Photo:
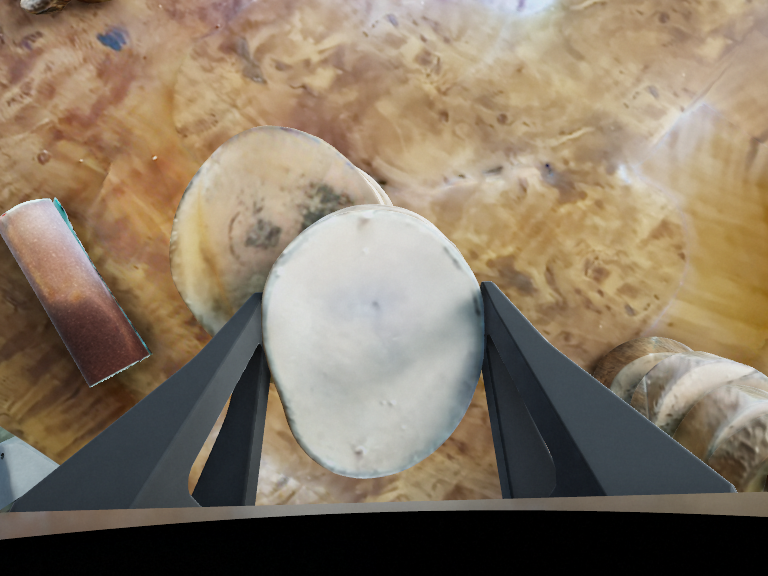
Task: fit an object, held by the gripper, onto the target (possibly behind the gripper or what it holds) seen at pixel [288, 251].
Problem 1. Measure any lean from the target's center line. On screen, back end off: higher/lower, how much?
Lower, 3.9°

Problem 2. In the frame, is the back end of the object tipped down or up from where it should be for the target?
down

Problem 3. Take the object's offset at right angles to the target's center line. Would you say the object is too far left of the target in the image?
No

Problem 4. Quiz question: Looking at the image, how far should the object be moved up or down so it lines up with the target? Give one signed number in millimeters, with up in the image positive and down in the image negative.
+23.5 mm

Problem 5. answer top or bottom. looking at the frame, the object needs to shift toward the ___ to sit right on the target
top

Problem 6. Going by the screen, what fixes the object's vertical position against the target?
Bring it higher
